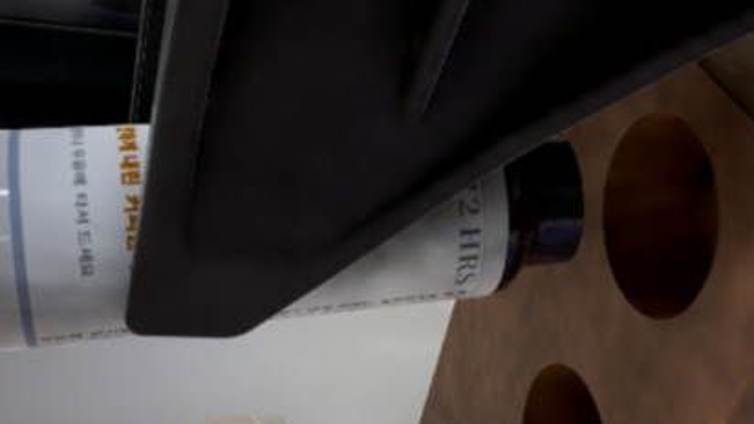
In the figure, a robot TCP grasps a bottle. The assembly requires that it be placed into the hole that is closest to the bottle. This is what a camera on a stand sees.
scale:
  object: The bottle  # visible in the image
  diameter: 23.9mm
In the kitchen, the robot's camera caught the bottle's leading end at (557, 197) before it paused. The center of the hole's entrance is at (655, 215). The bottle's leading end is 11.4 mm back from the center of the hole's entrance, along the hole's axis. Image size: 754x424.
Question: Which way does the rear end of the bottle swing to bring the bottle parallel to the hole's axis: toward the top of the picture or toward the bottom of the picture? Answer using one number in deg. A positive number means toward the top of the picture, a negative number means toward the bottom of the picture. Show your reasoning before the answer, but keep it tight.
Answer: Leading end at (557, 197)
50 mm back along its center line: (152, 228)
If it were straight, that would be at (156, 194)
The difference has a component of 34.1 px toward the bottom of the picture
At about 8.92 px/mm, that's 34.1 / 8.92 = 3.8 mm
Its rear end leans asin(3.8 / 50) = 4° that way, so its leading end points toward the top of the picture
So: 4
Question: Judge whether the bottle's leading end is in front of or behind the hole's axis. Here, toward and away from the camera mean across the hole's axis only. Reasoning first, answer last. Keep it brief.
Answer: Leading end at (557, 197), hole at (655, 215)
Gap along the axis ≈ 11.4 mm
Pushed straight in, it lands at (630, 197)
Its miss has a component of 25.4 px away from the viewer
Scale that way ≈ 4.03 px/mm
Offset = 25.4 / 4.03 = 6.3 mm
So: Behind
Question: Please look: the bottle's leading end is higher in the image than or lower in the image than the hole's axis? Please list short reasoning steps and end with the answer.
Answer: Leading end at (557, 197), hole at (655, 215)
Gap along the axis ≈ 11.4 mm
Pushed straight in, it lands at (630, 197)
Its miss has a component of 18.3 px toward the top of the picture
Scale that way ≈ 7.39 px/mm
Offset = 18.3 / 7.39 = 2.5 mm
So: Higher
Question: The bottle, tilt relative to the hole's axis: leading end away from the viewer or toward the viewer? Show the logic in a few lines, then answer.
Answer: If it were straight, the bottle would be seen about 62° from end-on
It's seen about 68° from end-on
Its rear end leans 68 - 62 = 6° away from the viewer, so its leading end points toward the viewer
So: Toward
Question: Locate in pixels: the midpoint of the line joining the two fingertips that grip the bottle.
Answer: (181, 271)
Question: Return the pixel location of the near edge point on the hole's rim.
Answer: (718, 216)
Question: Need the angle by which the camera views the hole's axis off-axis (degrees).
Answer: 56
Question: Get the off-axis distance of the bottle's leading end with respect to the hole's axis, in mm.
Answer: 6.8
